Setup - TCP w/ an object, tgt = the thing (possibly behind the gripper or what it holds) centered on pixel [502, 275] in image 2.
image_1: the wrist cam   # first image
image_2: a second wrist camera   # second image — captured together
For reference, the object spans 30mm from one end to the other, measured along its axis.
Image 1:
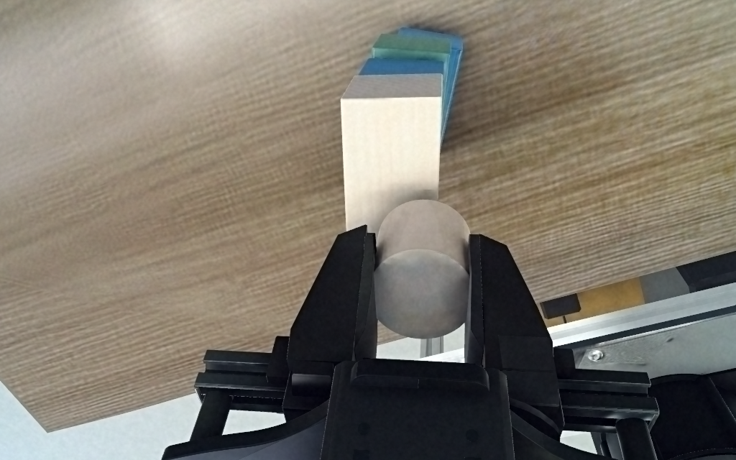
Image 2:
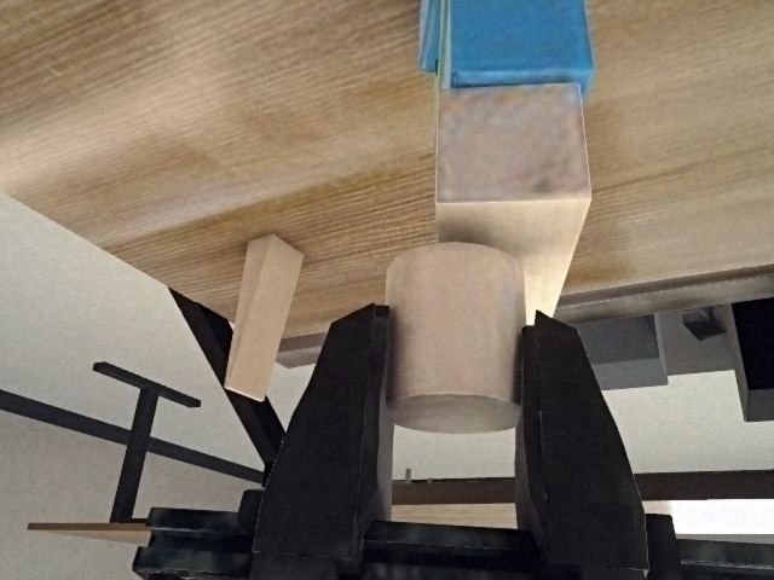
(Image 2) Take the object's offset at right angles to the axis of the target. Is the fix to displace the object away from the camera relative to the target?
Yes
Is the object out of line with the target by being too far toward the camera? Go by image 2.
Yes
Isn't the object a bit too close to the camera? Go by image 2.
Yes
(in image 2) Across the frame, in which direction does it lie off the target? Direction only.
left
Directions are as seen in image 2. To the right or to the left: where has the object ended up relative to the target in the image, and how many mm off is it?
To the left, 10.4 mm
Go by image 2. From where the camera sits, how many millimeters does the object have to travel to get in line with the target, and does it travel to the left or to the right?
10.4 mm, to the right
